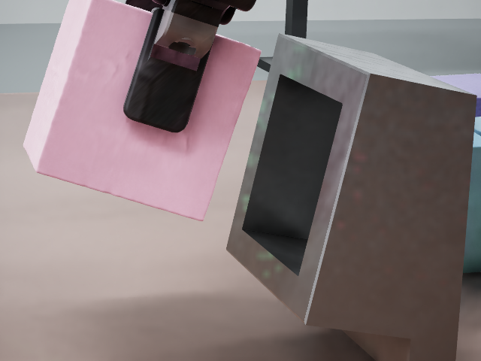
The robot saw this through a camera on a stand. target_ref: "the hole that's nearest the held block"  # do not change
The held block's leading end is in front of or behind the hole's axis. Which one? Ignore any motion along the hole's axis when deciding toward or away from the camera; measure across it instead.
in front
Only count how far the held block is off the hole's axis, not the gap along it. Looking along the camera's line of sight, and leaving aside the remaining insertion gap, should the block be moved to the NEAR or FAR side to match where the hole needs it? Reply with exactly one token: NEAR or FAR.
FAR
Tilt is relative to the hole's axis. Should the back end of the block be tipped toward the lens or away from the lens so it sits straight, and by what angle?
Toward the lens, 6°
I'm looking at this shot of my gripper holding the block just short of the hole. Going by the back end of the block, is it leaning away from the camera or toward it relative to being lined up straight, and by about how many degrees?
Away from the camera, 6°
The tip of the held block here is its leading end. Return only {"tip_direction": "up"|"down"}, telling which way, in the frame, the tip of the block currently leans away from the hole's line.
{"tip_direction": "down"}
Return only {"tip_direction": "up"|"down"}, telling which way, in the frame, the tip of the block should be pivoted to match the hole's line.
{"tip_direction": "up"}
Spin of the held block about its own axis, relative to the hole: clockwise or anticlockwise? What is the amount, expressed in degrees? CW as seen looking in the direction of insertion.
anticlockwise, 2 degrees
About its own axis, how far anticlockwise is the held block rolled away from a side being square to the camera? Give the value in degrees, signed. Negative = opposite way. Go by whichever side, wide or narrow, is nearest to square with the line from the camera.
-5
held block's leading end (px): (216,125)
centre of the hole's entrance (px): (289,170)
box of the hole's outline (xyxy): [241, 72, 342, 278]
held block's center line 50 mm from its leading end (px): (84,83)
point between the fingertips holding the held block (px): (134,113)
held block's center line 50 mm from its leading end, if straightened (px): (83,100)
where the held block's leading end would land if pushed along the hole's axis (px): (297,140)
